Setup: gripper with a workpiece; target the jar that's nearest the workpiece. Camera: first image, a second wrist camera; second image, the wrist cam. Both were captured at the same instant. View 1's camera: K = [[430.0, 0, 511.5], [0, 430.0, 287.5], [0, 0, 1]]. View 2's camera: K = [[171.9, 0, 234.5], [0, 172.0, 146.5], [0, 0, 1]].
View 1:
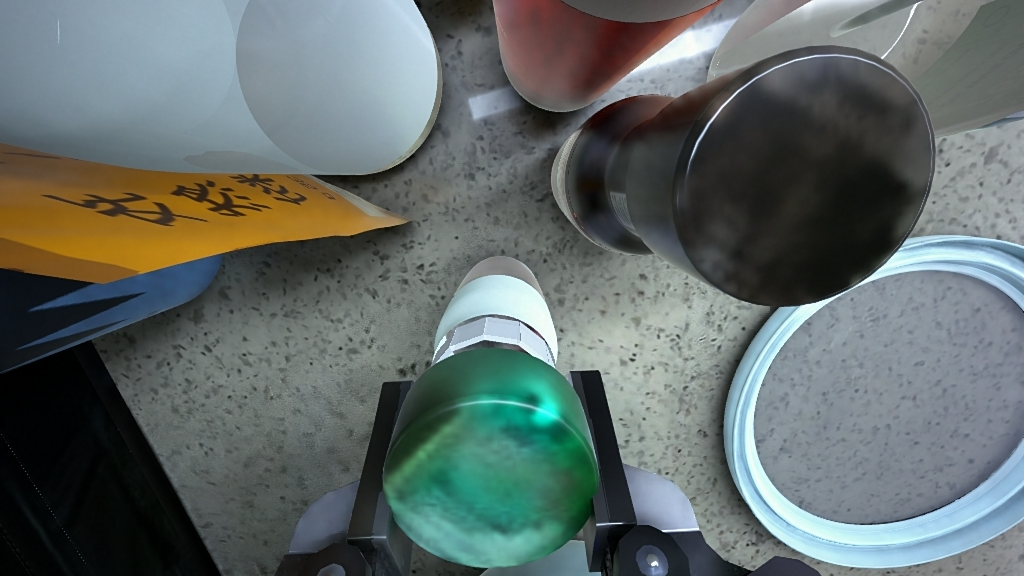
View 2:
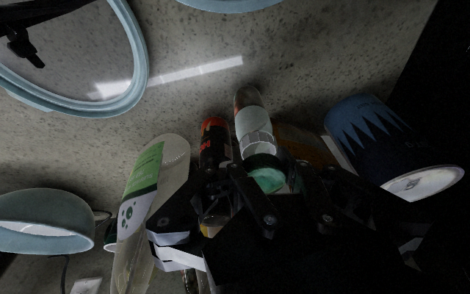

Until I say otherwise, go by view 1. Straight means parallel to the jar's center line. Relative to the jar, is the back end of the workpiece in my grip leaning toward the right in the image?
Yes
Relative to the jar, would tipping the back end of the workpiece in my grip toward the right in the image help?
No
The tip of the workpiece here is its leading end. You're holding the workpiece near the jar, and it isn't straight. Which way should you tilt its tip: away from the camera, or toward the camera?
away
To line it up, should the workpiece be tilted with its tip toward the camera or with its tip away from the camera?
Tilt it 6° with its tip away from the camera.
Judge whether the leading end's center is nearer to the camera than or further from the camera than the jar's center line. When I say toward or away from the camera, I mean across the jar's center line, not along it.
nearer
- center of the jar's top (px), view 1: (491, 399)
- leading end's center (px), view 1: (493, 429)
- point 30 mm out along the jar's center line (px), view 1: (484, 476)
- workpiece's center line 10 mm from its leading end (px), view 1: (492, 462)
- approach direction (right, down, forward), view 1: [0.00, -0.25, 0.97]
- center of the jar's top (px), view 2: (258, 153)
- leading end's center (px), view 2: (260, 168)
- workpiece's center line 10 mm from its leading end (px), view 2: (261, 177)
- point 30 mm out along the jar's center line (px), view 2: (264, 179)
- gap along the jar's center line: 17 mm
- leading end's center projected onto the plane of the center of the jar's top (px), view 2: (257, 154)
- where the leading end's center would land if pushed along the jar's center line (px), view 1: (496, 392)
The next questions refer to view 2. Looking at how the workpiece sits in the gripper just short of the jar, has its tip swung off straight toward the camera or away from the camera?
Its tip has swung 7° away from the camera.
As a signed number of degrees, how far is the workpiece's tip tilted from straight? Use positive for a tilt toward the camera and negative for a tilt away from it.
-7°
